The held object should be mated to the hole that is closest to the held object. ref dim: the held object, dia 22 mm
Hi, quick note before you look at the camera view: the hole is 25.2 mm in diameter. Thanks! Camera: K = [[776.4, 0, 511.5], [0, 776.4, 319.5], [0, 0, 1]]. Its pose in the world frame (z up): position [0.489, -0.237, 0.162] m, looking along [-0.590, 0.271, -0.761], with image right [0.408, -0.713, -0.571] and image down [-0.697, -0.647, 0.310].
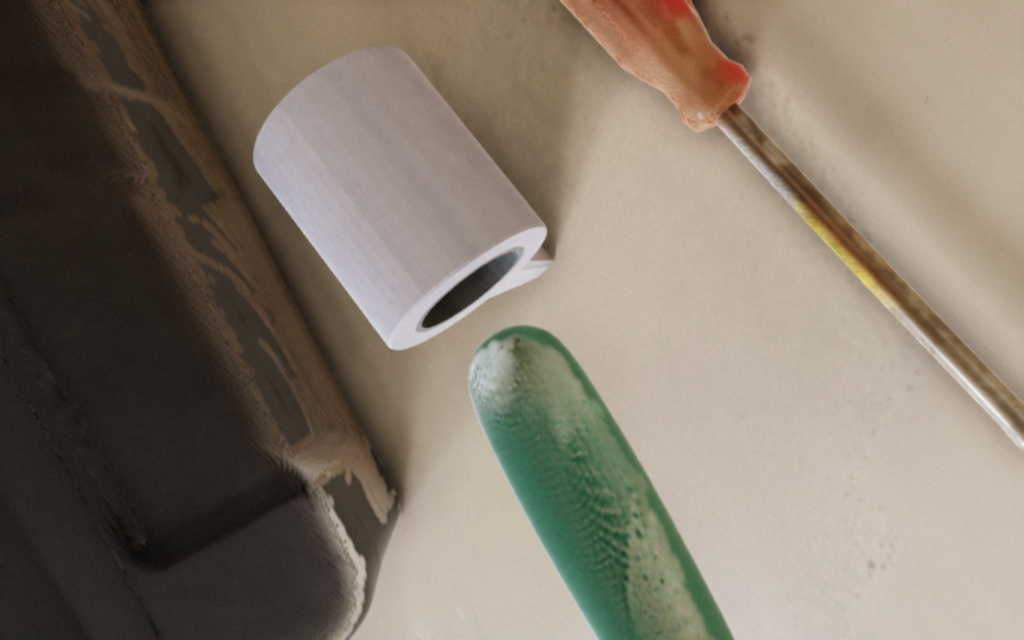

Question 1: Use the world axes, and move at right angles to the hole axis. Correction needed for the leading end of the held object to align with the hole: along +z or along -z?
-z
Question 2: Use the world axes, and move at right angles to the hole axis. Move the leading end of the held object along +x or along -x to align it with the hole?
-x
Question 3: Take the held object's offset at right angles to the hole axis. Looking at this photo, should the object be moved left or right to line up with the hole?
It should be moved right.
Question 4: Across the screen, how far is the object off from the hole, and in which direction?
1.3 mm to the left
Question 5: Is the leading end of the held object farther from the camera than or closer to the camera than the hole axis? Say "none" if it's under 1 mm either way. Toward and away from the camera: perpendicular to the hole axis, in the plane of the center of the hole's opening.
Closer
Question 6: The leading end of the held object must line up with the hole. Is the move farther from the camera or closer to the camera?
Farther
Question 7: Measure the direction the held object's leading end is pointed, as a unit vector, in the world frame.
[0.22, 0.96, -0.19]
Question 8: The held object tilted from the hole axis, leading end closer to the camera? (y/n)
No
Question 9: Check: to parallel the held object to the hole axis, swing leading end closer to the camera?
Yes
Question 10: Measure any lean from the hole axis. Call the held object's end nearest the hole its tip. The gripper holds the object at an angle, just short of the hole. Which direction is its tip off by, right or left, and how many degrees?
Right, 7.7 degrees
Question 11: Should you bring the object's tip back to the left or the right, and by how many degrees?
The left, 7.7°
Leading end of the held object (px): [496, 334]
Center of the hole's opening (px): [470, 290]
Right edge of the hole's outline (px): [518, 253]
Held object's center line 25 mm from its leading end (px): [564, 452]
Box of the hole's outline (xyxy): [421, 251, 518, 327]
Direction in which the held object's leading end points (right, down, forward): [-0.48, -0.83, 0.27]
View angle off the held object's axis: 74.6°
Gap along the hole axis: 12.9 mm
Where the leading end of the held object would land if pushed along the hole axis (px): [455, 281]
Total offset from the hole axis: 15.4 mm
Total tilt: 10.8°
